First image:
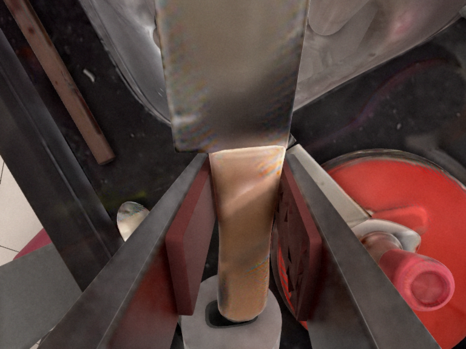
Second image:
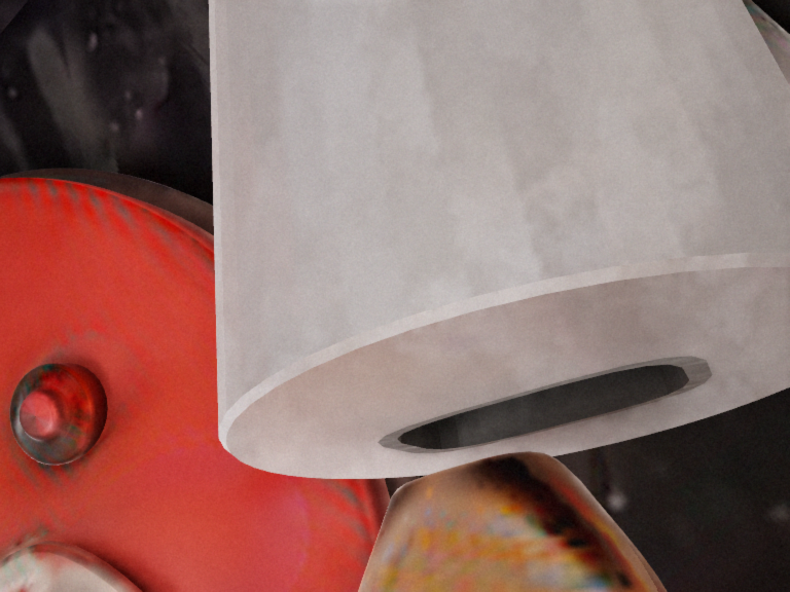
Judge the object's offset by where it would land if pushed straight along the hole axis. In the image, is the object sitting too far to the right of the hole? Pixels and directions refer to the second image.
No
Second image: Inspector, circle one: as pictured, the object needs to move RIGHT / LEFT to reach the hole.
Right
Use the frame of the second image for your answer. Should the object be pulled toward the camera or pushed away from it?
pushed
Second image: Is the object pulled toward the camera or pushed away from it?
pulled
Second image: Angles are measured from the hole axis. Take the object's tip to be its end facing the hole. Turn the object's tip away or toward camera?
toward
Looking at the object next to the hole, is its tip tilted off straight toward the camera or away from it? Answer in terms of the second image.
Its tip is tilted off away from the camera.
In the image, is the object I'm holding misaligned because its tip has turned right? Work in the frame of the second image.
Yes
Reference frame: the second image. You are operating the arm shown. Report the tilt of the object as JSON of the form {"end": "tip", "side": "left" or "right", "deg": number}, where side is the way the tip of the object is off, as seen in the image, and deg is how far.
{"end": "tip", "side": "right", "deg": 2}
